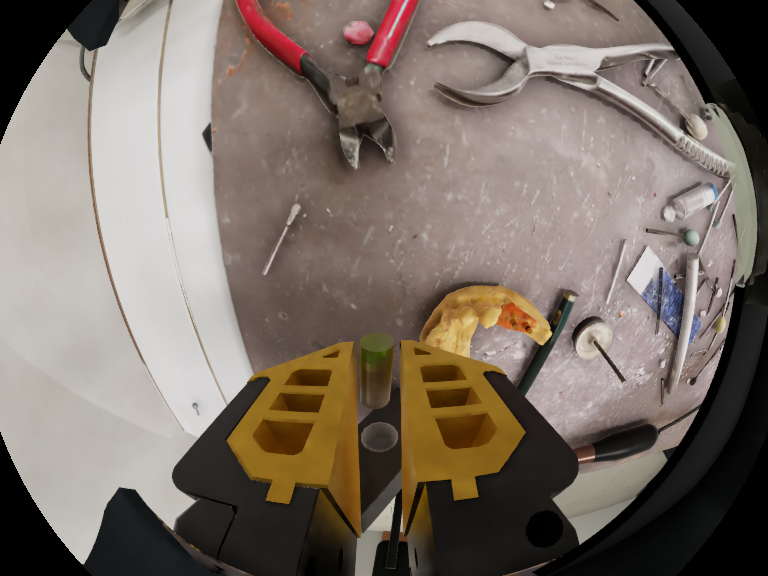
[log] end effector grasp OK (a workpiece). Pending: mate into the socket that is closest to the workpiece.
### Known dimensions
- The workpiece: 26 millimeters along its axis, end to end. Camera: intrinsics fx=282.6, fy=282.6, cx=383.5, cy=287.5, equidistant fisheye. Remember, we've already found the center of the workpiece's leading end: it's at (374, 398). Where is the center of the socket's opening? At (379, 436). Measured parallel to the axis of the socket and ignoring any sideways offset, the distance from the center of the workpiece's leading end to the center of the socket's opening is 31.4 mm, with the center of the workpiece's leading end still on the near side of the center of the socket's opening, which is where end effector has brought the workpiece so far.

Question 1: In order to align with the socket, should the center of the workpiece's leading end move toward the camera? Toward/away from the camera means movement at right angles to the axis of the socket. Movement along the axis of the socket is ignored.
no

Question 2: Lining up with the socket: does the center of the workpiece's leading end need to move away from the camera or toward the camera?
away

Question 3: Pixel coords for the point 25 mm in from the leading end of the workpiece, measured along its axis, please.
(376, 345)

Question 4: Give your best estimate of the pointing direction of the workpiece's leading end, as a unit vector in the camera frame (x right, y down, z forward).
[-0.04, 0.92, 0.39]

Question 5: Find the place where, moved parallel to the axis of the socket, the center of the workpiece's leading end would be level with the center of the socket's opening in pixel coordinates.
(373, 443)

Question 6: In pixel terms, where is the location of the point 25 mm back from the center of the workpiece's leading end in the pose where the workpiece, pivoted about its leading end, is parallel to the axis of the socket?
(376, 346)
